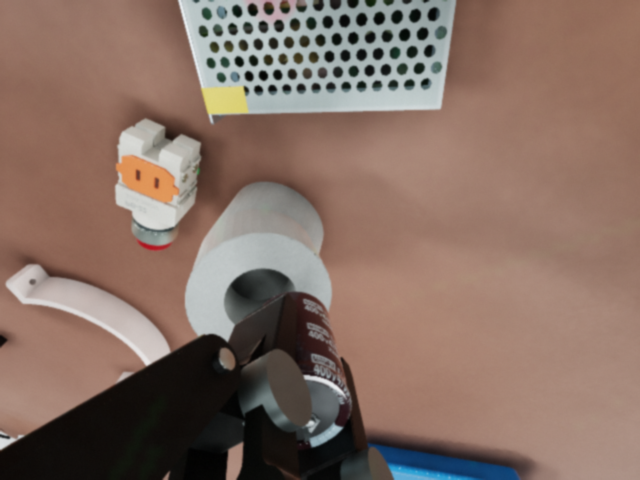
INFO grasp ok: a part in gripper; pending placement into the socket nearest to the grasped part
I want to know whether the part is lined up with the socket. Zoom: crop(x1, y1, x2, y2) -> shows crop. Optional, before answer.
crop(170, 240, 370, 440)
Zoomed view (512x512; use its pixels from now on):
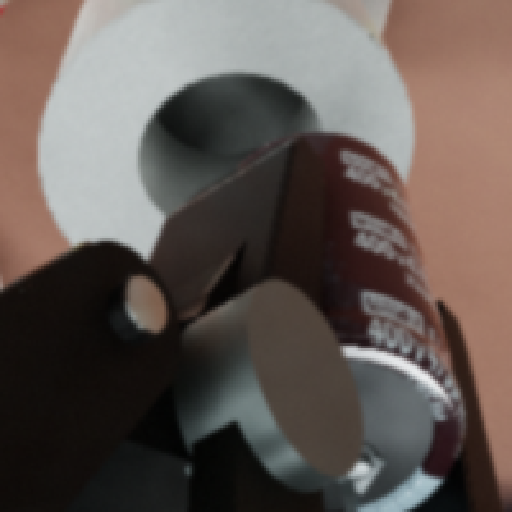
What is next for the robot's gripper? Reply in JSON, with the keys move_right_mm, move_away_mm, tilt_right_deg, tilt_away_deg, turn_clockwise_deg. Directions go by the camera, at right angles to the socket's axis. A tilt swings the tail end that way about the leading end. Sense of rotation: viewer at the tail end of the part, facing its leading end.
{"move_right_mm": -12.1, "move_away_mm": -3.0, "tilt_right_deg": 5, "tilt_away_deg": 0, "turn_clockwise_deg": 0}
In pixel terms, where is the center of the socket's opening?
(234, 157)
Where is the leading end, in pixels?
(314, 211)
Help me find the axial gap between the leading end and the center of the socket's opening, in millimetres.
17
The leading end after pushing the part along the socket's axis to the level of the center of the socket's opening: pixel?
(302, 160)
